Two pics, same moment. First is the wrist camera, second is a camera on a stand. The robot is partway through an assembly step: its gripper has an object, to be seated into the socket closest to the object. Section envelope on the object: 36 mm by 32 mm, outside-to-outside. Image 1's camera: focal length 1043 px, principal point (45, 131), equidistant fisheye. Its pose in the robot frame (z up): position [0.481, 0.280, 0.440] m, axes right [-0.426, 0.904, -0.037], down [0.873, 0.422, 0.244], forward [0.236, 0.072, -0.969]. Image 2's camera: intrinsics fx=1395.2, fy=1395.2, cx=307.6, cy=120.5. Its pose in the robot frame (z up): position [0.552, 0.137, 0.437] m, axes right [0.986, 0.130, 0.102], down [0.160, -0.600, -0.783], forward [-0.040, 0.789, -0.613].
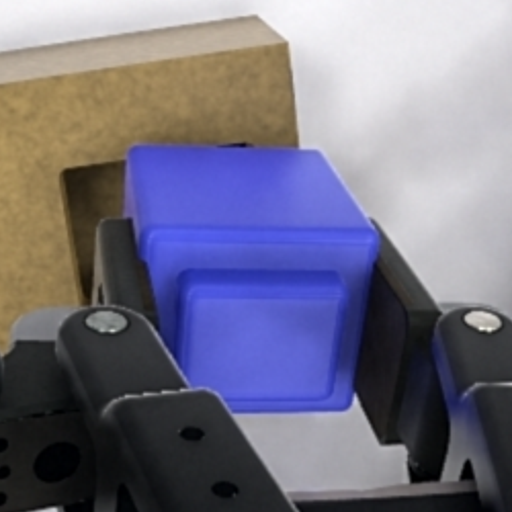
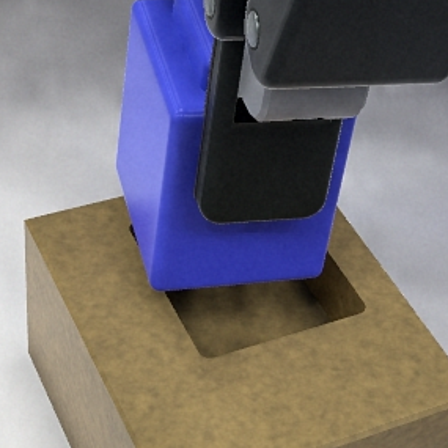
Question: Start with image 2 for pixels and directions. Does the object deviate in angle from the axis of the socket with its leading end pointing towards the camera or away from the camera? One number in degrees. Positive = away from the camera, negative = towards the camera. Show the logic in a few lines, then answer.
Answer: If it were straight, the object would be seen about 48° from end-on
It's seen about 50° from end-on
Its rear end leans 50 - 48 = 2° away from the camera, so its leading end points towards the camera
=> -2
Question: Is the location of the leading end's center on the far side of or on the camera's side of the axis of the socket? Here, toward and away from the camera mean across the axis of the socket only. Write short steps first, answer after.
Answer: Image 2: leading end at (215, 222), socket at (245, 266)
Image 1: leading end at (220, 226), socket at (167, 238)
Let g be the gap along the axis, d the offset away from image 2's camera, and s the offset to the right in image 2
s ≈ -6.3 mm
In image 2 it looks 7.5 mm out along the axis: 0.72 g + 0.69 d + 0.01 s = 7.5
In image 1 it looks 9.9 mm across the axis (right is positive): 0.84 d - 0.54 s = 9.9
Solving: g = 3.1 mm, d = 7.7 mm
=> Far side
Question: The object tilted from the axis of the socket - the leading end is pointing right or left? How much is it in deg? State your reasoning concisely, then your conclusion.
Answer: Leading end at (215, 222)
10 mm back along its center line: (221, 181)
If it were straight, that would be at (218, 182)
The difference has a component of 3.1 px right
At about 5.46 px/mm, that's 3.1 / 5.46 = 0.6 mm
Its rear end leans asin(0.6 / 10) = 3° that way, so its leading end points left
=> Left, 3 deg
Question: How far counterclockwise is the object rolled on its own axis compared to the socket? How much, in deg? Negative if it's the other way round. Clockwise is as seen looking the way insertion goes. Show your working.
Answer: Across its leading end, its midline runs from (131, 229) to (295, 216)
Matched to the socket, that would run from (135, 239) to (290, 207)
So it's rolled about 10° clockwise
=> -10
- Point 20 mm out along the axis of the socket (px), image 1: (176, 278)
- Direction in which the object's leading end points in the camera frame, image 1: [0.02, -0.31, 0.95]
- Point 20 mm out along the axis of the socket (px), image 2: (253, 184)
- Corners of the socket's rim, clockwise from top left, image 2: (126, 224), (281, 185), (369, 310), (203, 360)
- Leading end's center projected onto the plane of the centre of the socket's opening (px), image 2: (214, 235)
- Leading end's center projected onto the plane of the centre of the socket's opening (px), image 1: (218, 220)
